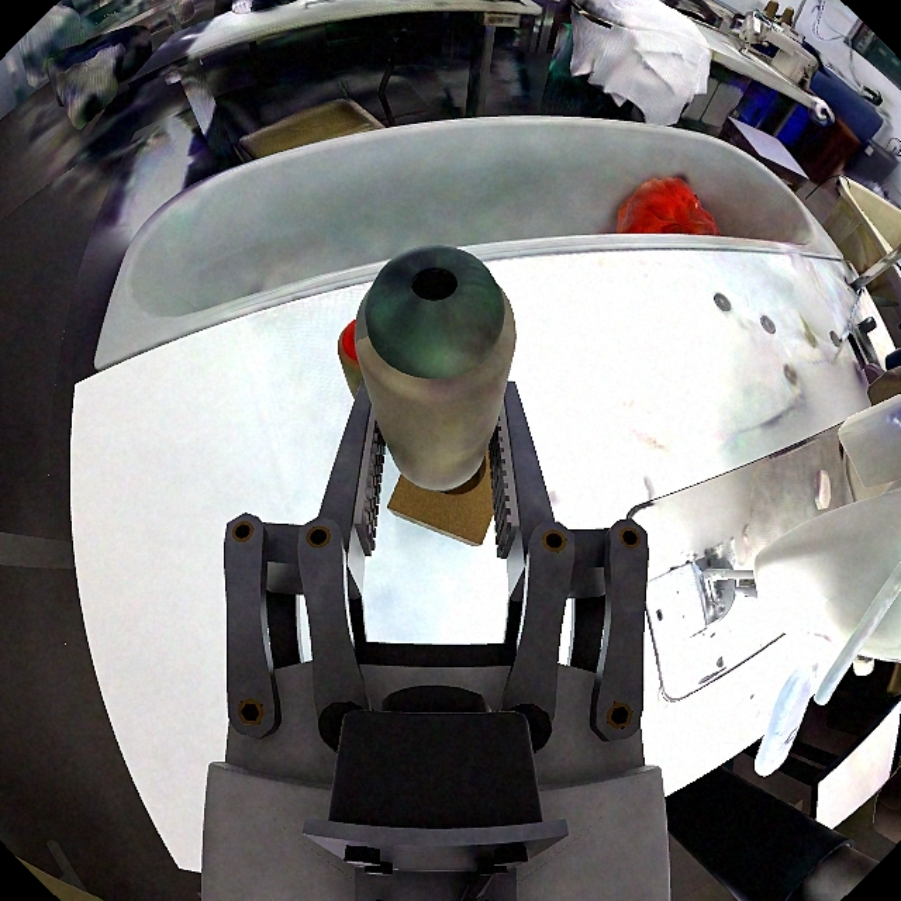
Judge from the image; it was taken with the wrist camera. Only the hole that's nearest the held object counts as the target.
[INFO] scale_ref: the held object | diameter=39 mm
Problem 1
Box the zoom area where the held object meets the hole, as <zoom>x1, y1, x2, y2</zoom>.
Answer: <zoom>150, 150, 590, 590</zoom>
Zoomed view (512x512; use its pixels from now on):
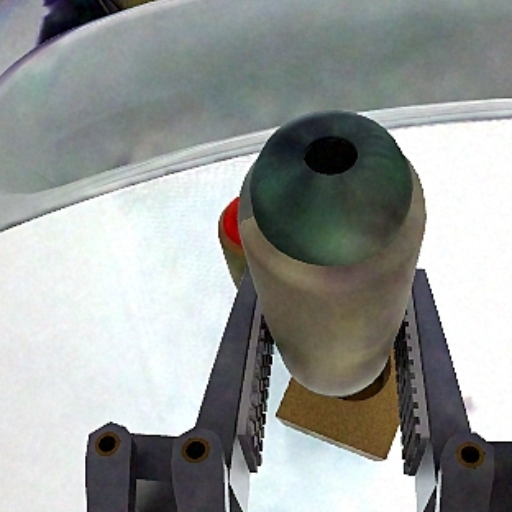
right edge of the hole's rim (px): x=391, y=364
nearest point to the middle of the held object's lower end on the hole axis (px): x=366, y=316
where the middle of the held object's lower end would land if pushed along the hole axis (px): x=332, y=385
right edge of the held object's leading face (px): x=385, y=347
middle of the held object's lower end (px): x=335, y=347
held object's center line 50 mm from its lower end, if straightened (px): x=338, y=300
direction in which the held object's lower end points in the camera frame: [-0.02, 0.24, 0.97]
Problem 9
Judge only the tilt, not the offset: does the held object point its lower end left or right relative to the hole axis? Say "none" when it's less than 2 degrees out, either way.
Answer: none
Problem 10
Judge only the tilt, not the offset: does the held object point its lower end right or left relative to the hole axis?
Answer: right
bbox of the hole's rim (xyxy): [316, 328, 391, 401]
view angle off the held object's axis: 14 degrees
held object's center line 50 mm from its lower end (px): x=334, y=301
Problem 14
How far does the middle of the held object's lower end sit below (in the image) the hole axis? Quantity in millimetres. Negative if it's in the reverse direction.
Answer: 12
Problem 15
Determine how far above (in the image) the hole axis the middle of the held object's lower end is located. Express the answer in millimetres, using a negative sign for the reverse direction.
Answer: -12
